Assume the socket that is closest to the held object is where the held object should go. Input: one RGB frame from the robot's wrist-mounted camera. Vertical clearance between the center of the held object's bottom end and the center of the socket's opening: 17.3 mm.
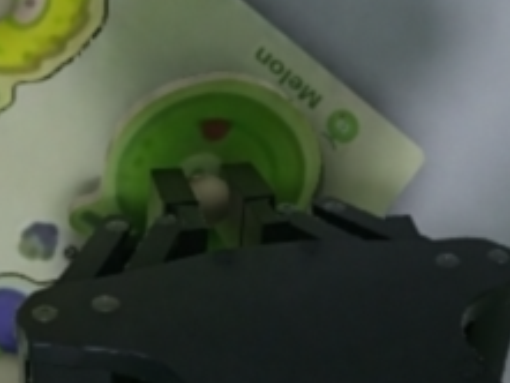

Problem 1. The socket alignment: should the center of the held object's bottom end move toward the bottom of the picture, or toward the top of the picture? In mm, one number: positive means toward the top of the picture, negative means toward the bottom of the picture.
-1.8

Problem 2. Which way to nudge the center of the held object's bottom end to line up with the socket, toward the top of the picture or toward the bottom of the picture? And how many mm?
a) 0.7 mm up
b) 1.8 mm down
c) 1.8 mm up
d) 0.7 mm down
b

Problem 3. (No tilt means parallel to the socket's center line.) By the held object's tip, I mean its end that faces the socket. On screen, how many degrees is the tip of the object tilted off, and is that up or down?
32°, up

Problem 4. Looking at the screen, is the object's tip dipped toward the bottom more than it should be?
No

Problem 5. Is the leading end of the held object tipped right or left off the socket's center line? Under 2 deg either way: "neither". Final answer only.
Left

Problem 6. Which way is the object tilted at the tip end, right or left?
Left
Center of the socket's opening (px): [207, 192]
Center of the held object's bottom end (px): [193, 189]
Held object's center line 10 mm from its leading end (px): [202, 213]
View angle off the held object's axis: 37 deg
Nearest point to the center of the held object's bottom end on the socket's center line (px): [211, 196]
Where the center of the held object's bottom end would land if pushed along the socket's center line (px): [190, 186]
